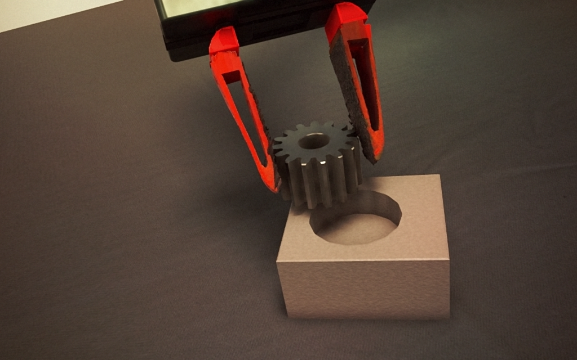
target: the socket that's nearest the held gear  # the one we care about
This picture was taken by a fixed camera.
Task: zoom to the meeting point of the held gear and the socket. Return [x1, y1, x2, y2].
[220, 100, 440, 320]
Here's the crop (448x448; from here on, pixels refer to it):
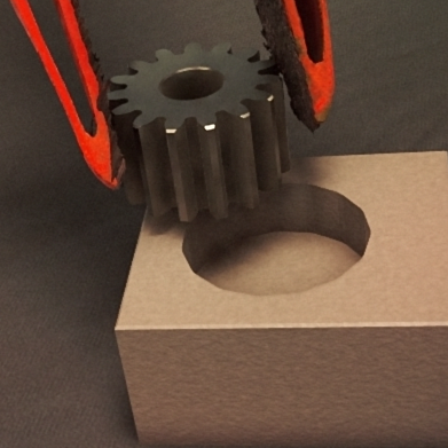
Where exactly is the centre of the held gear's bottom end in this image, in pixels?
[204, 172]
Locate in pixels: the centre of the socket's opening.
[274, 235]
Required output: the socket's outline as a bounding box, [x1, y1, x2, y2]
[181, 183, 370, 296]
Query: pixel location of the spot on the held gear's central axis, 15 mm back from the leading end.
[197, 120]
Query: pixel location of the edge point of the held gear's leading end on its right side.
[290, 161]
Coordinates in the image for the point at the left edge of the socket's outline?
[181, 247]
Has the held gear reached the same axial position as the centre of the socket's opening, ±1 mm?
no
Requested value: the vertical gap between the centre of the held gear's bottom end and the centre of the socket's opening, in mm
6
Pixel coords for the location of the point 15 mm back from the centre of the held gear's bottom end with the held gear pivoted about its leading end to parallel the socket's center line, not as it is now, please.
[196, 120]
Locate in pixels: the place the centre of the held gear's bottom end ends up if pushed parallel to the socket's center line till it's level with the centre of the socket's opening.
[207, 192]
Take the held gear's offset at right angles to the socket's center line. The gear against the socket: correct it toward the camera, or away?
toward the camera
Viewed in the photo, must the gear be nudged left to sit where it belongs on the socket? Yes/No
No
